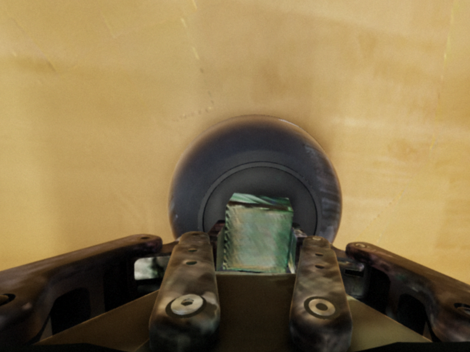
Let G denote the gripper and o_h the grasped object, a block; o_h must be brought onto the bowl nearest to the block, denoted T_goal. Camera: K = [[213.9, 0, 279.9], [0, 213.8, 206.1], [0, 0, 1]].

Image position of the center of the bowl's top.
(263, 222)
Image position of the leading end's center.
(259, 223)
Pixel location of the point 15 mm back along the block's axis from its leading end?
(258, 231)
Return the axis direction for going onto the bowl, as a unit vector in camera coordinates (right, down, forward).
[-0.15, -0.25, 0.96]
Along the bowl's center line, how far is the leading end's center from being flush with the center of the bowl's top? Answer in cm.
1.0 cm
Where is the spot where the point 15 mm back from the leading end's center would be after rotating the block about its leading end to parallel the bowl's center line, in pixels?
(261, 230)
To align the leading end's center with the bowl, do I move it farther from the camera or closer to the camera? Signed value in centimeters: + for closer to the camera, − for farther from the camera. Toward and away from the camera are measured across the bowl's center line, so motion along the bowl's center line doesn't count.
-0.4
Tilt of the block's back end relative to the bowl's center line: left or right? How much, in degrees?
5 degrees left
